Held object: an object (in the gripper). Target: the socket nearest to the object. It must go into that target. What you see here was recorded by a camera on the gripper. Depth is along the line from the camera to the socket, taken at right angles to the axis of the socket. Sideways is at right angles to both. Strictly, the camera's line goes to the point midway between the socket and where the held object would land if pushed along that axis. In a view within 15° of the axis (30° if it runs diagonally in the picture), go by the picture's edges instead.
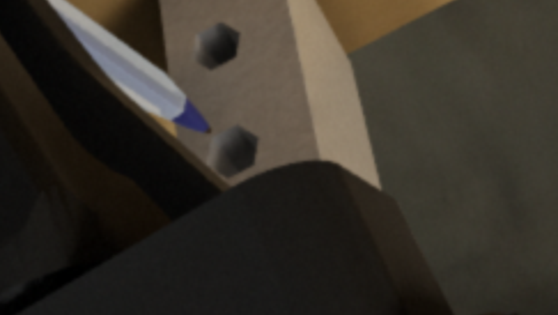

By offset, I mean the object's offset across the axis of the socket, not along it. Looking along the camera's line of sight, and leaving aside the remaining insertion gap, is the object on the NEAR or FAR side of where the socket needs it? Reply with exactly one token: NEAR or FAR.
NEAR

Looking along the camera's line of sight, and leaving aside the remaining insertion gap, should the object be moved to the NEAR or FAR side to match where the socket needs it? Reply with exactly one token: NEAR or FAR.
FAR

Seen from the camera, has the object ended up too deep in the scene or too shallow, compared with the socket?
Too shallow

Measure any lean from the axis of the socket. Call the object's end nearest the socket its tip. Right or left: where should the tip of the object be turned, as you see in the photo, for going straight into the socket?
left

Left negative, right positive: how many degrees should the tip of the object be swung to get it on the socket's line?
-10°

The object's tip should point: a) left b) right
a
